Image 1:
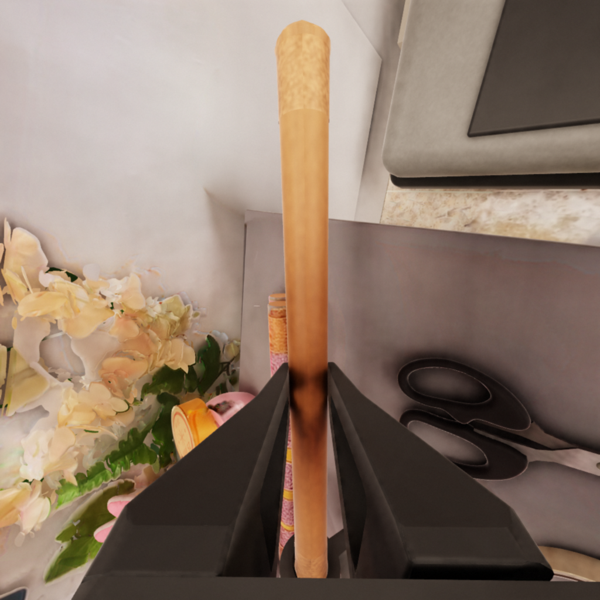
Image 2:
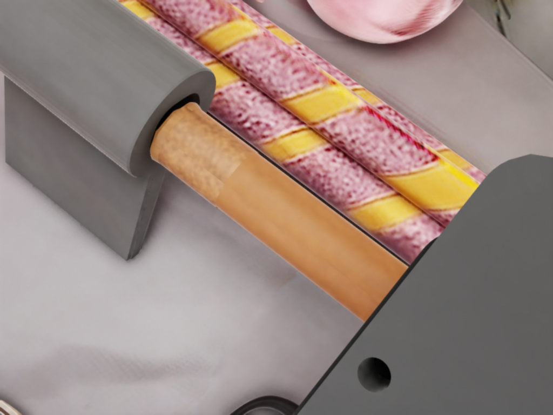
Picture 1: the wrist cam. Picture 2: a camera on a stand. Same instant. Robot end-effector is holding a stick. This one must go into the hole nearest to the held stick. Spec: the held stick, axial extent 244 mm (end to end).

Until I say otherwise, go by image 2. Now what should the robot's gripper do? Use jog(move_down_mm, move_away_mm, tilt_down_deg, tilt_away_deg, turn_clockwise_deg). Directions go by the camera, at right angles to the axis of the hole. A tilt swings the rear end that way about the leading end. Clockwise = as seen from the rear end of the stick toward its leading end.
jog(-1.4, 1.8, 0, 1, 0)
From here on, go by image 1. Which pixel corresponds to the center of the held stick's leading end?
[311, 567]
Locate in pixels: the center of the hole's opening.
[309, 563]
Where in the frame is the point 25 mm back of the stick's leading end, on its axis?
[310, 535]
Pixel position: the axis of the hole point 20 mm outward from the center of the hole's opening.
[309, 537]
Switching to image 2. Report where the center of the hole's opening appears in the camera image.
[174, 125]
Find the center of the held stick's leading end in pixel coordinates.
[171, 129]
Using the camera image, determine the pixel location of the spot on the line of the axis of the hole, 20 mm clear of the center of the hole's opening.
[232, 169]
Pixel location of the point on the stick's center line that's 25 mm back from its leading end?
[244, 185]
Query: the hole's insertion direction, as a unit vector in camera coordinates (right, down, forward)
[-0.78, -0.60, 0.15]
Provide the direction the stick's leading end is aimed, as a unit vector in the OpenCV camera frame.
[-0.78, -0.60, 0.17]
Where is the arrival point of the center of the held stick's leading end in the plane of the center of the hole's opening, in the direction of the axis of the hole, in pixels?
[169, 128]
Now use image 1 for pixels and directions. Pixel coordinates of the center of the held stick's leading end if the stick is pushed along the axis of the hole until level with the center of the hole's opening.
[311, 568]
